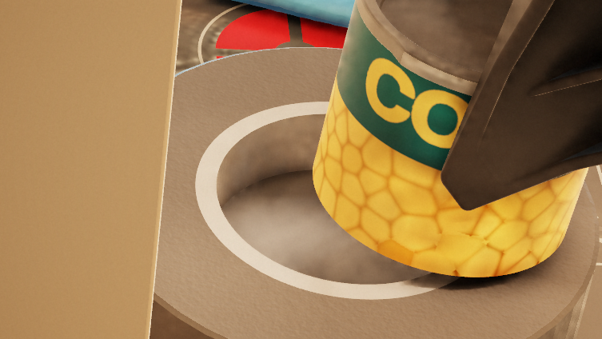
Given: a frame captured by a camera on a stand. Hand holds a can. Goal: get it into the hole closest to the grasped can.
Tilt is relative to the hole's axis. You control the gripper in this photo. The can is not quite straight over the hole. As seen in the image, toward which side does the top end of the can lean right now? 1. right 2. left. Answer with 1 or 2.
1
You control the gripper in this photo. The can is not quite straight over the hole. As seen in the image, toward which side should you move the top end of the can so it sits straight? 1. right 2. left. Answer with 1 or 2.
2
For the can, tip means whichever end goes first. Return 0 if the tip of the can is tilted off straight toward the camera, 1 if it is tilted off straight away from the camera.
0
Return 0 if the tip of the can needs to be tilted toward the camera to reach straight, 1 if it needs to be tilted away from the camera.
1
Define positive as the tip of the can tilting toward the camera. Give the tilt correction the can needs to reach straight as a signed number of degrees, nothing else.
-3
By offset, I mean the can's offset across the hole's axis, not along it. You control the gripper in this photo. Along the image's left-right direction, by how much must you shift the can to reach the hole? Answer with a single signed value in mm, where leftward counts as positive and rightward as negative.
+23 mm
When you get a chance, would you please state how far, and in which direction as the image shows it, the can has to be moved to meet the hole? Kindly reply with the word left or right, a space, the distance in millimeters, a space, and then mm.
left 23 mm
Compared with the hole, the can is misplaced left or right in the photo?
Right
